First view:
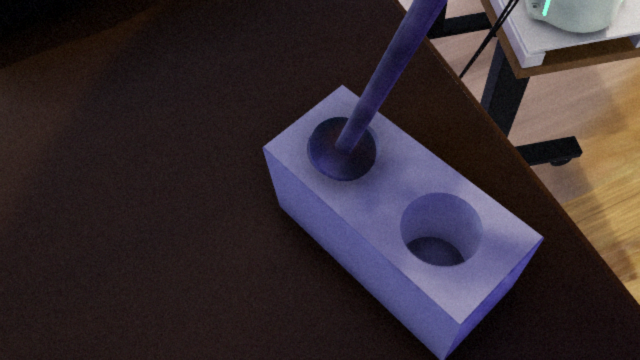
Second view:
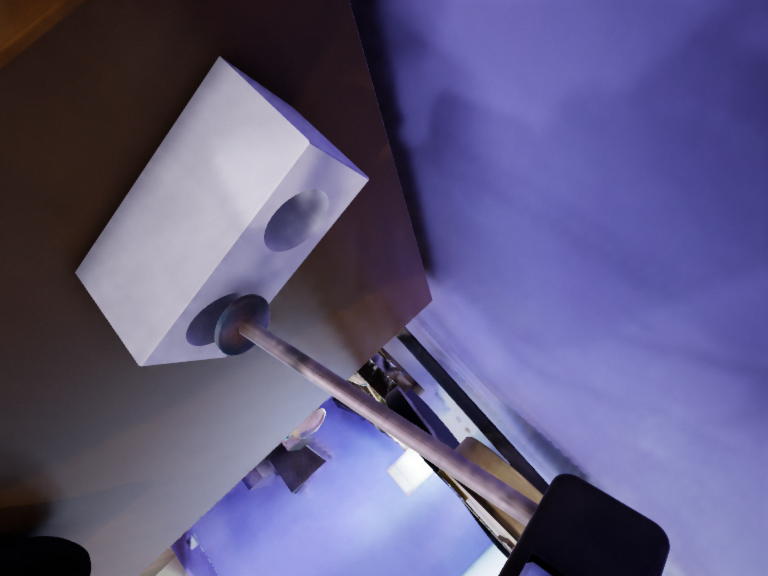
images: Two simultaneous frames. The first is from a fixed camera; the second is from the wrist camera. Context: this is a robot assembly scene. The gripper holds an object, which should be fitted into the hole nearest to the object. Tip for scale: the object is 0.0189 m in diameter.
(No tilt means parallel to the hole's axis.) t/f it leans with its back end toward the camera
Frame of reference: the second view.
true

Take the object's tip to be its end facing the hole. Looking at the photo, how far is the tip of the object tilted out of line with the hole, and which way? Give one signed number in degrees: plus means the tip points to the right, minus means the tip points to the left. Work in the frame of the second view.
-13°

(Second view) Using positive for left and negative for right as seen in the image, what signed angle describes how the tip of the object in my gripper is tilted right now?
13°

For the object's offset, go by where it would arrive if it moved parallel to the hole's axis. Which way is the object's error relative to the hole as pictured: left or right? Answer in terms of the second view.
Right

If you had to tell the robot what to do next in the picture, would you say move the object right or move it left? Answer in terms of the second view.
I'd say move it left.

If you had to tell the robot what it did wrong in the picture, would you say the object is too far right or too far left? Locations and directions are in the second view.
I'd say it's too far right.

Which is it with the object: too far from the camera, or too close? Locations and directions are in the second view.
Too far from the camera, 1.0 mm.
